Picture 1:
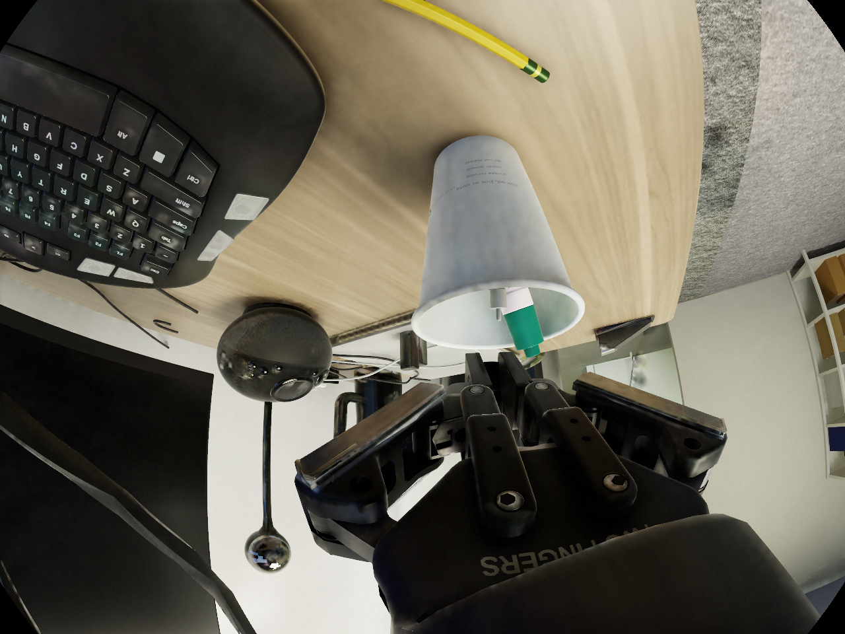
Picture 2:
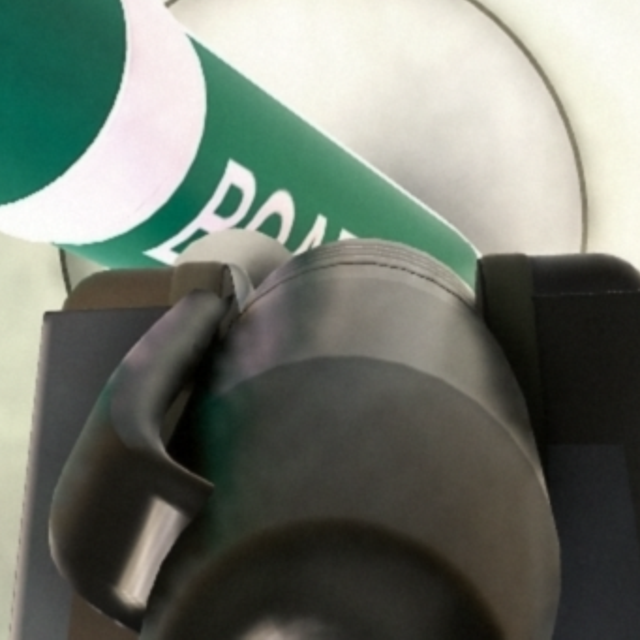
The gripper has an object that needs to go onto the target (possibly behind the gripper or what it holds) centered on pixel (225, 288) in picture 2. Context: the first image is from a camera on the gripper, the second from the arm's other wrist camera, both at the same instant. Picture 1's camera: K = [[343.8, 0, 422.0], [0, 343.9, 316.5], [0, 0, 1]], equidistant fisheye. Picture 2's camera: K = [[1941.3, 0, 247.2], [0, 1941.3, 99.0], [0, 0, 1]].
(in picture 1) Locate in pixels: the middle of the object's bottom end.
(487, 364)
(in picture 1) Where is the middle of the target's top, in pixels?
(499, 320)
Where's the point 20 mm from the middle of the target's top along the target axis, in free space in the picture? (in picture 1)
(503, 358)
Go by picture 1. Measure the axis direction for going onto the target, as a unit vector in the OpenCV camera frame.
[-0.03, -0.93, 0.37]
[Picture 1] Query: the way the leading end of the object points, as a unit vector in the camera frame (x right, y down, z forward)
[-0.02, -0.94, 0.34]
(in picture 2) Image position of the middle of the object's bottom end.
(364, 375)
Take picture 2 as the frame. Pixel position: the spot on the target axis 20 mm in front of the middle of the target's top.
(182, 338)
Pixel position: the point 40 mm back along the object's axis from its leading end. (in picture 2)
(338, 589)
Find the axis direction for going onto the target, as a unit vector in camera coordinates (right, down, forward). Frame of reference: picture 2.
[0.09, -0.02, 1.00]
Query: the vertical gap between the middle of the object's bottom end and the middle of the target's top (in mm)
23.0 mm
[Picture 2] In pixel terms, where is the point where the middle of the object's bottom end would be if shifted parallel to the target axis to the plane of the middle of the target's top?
(375, 310)
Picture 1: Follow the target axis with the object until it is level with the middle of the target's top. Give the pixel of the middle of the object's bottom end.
(483, 320)
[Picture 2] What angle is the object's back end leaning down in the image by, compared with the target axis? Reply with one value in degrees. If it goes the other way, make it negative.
-1.9
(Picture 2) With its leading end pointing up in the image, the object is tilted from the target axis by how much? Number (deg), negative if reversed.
-1.9
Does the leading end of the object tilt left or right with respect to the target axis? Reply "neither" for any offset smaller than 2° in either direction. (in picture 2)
neither
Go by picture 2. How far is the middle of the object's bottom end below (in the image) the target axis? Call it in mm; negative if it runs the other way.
1.2
